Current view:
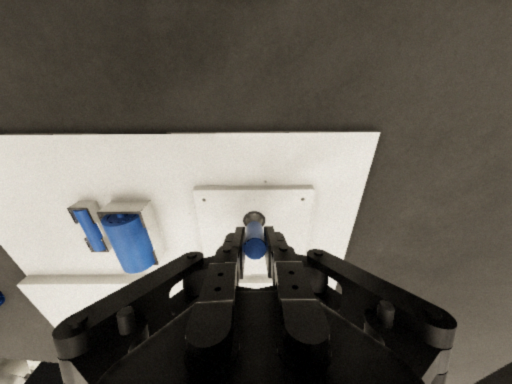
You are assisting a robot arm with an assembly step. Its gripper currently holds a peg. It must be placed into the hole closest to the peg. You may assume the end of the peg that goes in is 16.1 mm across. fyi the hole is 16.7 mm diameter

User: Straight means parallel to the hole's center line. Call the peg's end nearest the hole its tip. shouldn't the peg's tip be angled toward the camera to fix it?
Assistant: yes

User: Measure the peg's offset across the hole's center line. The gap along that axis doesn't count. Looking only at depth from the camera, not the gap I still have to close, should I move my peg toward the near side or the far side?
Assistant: Toward the near side.

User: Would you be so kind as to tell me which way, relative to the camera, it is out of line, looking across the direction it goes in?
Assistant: Away from the camera
